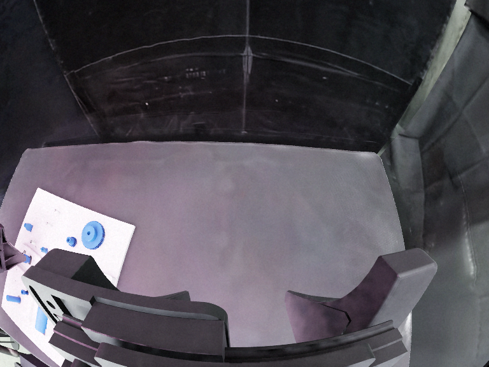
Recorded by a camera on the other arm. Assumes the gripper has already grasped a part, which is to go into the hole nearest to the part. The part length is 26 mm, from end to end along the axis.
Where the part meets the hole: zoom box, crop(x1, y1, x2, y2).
crop(0, 200, 100, 300)
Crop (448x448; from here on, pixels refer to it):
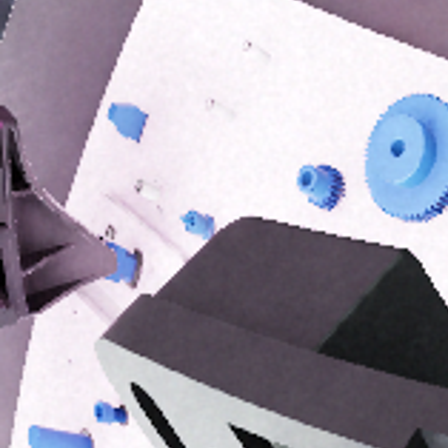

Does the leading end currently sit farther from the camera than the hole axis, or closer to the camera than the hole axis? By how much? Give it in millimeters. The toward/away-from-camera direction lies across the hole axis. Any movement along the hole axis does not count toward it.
Can't tell exactly from this view: somewhere between 8 mm closer and 5 mm farther. I'd look again from closer, or from another side.

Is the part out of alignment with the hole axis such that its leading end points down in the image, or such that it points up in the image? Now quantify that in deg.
Unclear from this view: probably between 8° up and 22° down. A closer look or another angle would help.

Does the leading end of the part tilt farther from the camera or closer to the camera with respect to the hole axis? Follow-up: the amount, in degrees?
Unclear from this view: somewhere between 25° closer and 5° farther. A closer look or another angle would help.

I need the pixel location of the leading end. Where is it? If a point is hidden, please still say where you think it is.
(131, 267)

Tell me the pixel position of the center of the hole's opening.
(135, 268)

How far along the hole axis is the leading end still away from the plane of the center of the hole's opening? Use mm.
3 mm

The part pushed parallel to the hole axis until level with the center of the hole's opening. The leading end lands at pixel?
(135, 269)

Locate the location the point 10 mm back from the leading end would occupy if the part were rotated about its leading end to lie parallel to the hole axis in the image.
(119, 263)
